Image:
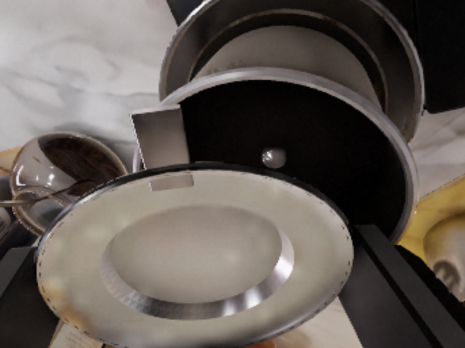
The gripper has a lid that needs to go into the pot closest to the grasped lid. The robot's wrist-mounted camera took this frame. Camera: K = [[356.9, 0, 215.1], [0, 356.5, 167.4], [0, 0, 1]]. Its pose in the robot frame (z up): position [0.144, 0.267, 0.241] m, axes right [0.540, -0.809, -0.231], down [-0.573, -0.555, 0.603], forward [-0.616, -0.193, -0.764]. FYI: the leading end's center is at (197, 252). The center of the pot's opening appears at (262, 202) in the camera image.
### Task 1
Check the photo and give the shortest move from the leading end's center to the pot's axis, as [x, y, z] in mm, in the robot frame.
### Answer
[12.7, -8.3, 0.0]

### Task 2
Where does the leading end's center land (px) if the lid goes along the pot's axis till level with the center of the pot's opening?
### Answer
(212, 210)

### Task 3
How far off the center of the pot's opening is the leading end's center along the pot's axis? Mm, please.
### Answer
15.5 mm

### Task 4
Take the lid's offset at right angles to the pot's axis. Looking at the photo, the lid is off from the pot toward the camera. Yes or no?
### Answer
No

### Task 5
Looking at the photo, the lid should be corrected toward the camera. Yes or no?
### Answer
Yes

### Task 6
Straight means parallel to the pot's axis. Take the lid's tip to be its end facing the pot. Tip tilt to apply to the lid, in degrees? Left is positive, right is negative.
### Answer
-18°

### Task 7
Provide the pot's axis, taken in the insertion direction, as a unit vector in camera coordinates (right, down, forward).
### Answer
[0.23, -0.60, 0.76]

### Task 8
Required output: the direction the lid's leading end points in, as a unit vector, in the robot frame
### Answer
[-0.15, 0.27, -0.95]

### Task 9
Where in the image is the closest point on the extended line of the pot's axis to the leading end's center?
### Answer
(253, 247)

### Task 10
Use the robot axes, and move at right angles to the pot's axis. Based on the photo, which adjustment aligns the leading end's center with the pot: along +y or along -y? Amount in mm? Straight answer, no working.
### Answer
8.3 mm -y

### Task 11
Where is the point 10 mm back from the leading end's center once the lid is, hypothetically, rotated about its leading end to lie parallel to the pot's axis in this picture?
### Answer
(186, 286)

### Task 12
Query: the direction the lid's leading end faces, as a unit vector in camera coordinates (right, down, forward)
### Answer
[-0.08, -0.64, 0.77]

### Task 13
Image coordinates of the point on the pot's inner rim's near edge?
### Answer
(302, 85)

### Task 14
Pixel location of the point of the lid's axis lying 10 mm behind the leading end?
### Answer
(199, 287)

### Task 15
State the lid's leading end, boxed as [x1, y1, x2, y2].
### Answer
[109, 188, 283, 299]
